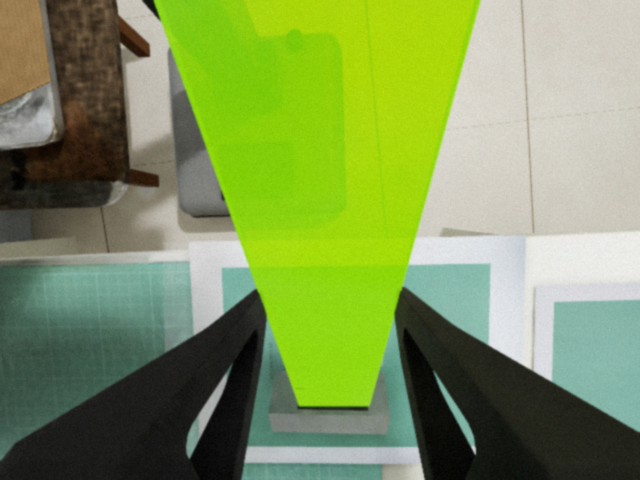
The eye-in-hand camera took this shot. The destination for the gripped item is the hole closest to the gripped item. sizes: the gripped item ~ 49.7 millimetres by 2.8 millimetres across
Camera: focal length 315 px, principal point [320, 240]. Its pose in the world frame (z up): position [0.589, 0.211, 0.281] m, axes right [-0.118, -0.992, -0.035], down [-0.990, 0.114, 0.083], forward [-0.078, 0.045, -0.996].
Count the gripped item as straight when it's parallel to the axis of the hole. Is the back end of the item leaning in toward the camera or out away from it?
toward
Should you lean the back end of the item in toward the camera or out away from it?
away
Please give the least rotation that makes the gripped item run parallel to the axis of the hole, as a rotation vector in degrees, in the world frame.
[2, 13, -1]
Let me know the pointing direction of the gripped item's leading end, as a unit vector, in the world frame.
[-0.72, 0.06, -0.69]
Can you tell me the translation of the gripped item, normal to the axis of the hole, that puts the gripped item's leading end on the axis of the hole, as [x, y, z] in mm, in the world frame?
[-0.2, 1.1, 0.5]
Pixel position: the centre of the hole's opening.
[332, 407]
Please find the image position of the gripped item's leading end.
[334, 404]
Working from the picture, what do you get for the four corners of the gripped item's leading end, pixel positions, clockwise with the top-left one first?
[299, 402], [368, 402], [369, 406], [299, 406]
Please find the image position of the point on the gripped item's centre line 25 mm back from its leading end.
[333, 393]
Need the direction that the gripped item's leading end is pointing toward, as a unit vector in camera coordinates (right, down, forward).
[0.05, 0.66, 0.75]
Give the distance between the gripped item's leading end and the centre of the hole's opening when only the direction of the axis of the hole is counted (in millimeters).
3.4
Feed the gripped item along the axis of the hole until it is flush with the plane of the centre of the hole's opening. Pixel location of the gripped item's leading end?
[334, 406]
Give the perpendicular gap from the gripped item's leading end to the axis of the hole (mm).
1.2
